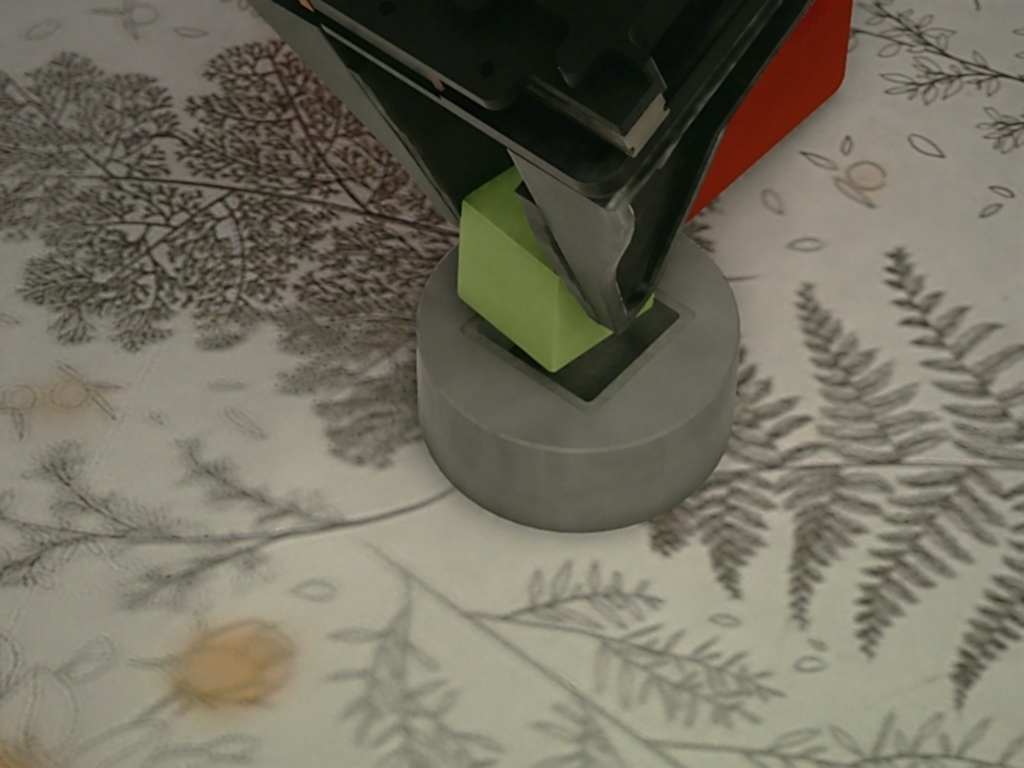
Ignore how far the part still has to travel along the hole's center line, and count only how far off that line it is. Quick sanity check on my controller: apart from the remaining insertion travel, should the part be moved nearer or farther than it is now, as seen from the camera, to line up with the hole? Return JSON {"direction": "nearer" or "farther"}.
{"direction": "nearer"}
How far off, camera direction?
3.2 mm too far from the camera.
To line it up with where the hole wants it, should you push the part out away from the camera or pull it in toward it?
Pull in
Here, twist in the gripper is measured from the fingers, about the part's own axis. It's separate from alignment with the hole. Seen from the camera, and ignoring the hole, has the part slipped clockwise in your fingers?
Yes
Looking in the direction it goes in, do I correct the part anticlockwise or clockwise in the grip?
anticlockwise
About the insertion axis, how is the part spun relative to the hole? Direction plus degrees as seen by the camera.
CW 7°
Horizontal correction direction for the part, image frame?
right
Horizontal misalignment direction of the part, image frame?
left
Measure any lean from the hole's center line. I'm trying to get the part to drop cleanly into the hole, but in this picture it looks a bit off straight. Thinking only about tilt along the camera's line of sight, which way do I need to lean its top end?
Toward the camera
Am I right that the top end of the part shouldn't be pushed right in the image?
Yes
